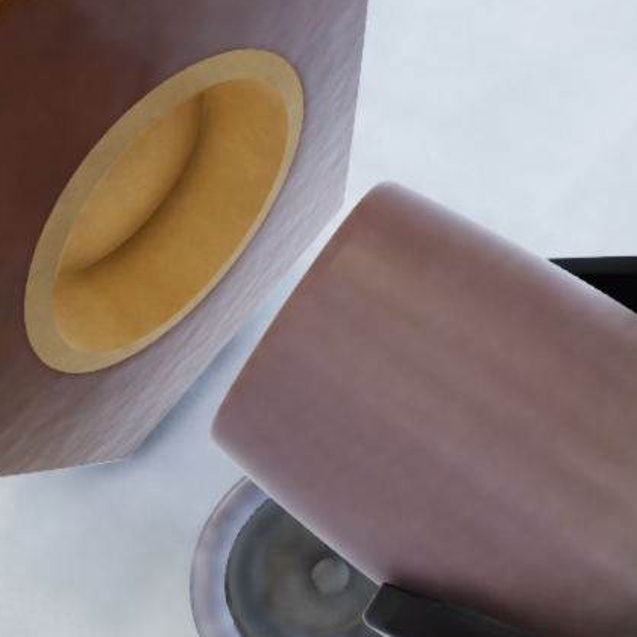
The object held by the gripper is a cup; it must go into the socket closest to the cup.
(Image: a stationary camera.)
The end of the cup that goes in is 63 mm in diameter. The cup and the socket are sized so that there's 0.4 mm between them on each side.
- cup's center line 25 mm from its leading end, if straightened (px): (407,395)
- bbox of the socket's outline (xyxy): [52, 78, 287, 352]
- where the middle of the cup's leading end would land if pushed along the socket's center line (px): (190,224)
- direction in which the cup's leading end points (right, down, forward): [-0.81, -0.56, 0.17]
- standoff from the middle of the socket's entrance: 27 mm
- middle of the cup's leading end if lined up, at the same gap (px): (293,313)
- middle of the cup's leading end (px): (297,308)
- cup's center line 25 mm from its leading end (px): (411,386)
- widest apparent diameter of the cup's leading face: 314 px
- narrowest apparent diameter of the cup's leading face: 26 px
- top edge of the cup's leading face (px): (381,183)

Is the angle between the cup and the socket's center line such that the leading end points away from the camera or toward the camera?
toward

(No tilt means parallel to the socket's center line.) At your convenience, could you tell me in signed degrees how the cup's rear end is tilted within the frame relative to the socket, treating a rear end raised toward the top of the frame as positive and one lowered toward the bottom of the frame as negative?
+4°

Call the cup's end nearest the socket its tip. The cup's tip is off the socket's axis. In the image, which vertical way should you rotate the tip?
Up
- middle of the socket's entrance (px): (185,227)
